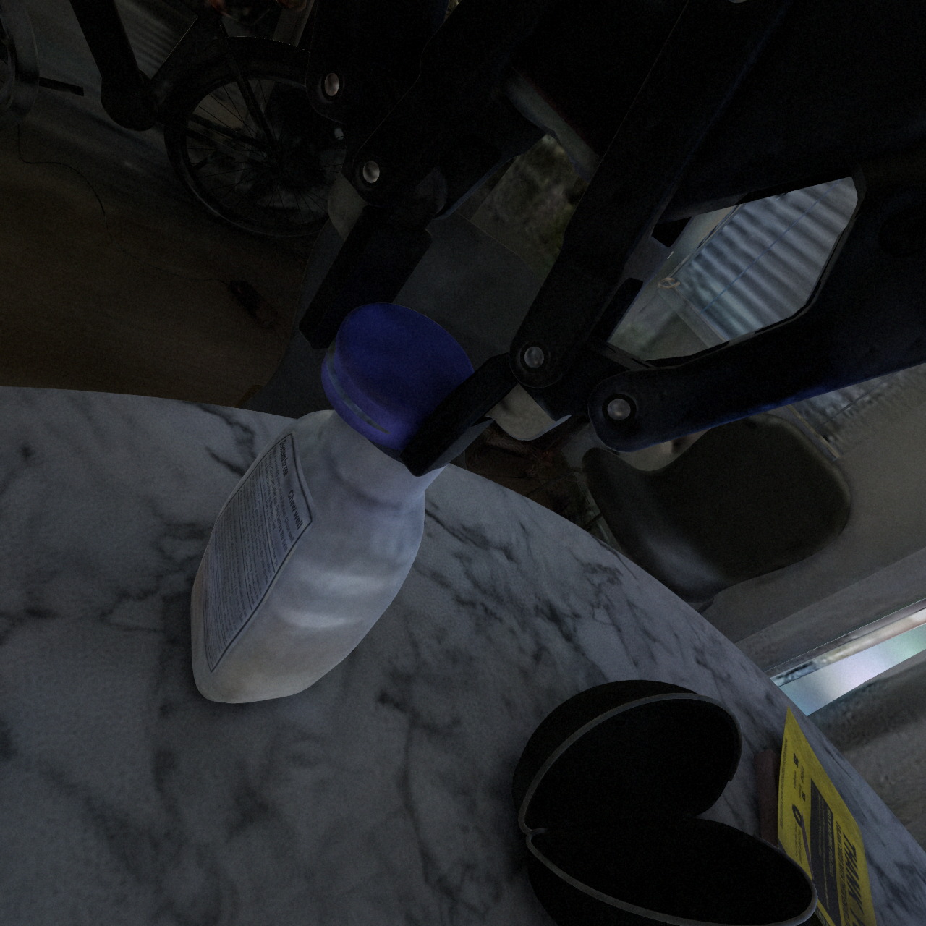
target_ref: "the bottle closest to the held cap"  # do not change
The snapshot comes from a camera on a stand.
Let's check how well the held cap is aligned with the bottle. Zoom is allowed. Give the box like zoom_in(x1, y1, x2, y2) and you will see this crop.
zoom_in(220, 250, 490, 520)
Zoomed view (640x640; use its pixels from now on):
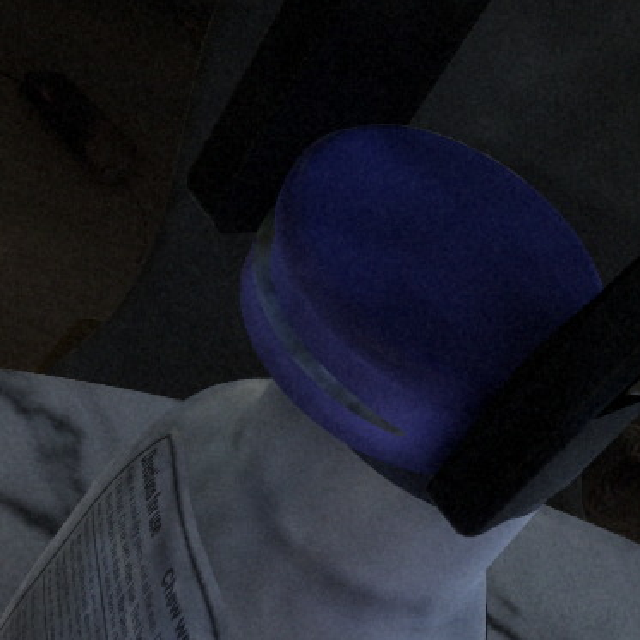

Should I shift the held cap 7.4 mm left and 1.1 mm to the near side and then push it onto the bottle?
No. That move goes the wrong way. Swing the held cap's rear end 10 degrees to the far side, pivoting on its leading end. Move the held cap 7.4 mm right and 1.1 mm to the near side. Then slide it straight on.

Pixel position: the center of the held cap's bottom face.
[404, 336]

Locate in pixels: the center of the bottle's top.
[434, 403]

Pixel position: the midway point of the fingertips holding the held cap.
[369, 355]

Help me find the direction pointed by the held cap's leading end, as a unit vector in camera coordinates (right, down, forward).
[-0.51, 0.54, 0.67]

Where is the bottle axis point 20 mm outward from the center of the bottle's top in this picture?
[527, 280]

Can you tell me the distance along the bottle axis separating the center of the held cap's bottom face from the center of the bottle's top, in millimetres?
4.5

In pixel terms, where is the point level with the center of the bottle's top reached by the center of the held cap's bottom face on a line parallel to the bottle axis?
[386, 362]
